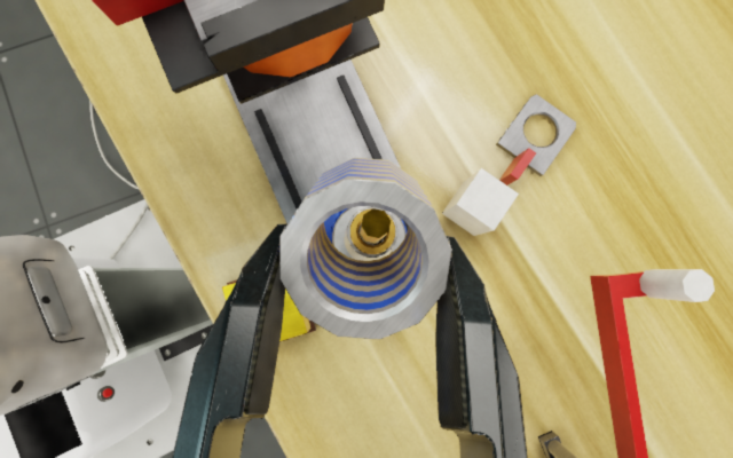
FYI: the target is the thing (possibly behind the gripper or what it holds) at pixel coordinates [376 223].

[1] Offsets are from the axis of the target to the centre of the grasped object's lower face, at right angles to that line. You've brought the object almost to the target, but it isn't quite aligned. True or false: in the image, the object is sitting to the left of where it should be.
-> True

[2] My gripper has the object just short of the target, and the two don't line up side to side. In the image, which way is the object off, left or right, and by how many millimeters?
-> Left, 4.2 mm

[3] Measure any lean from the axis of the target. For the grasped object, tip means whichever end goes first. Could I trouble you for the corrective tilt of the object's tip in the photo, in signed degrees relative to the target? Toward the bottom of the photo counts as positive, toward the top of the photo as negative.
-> +23°

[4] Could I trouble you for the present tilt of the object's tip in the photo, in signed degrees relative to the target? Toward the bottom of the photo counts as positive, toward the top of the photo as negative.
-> -23°

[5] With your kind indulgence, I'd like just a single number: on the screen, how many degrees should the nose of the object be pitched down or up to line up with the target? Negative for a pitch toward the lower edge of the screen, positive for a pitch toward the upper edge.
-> -23°

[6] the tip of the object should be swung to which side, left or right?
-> left

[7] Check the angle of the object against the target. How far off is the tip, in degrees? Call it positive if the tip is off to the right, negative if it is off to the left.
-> +2°

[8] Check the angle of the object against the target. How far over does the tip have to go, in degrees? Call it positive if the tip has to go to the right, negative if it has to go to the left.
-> -2°
